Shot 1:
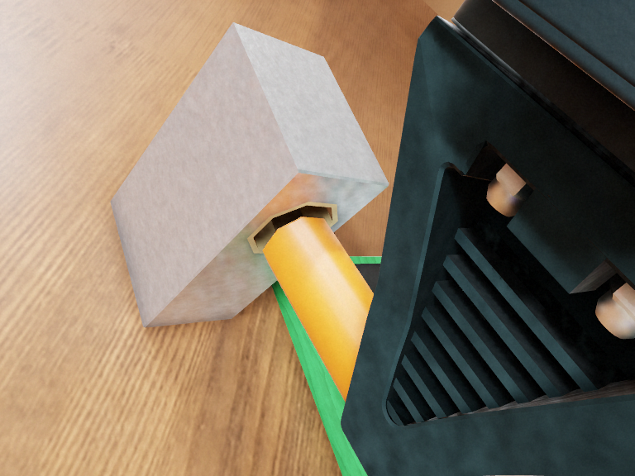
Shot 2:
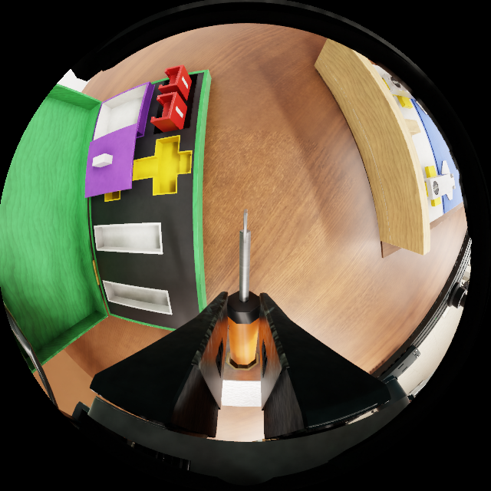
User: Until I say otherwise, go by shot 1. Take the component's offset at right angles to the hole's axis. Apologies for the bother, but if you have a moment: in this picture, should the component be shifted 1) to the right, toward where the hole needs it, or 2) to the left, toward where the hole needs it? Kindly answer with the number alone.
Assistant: 1
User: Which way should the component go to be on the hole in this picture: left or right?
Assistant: right
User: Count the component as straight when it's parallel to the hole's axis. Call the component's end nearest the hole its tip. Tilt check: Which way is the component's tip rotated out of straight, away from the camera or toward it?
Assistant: The tip is rotated 8° away from the camera.
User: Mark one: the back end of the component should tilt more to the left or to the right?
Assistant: left
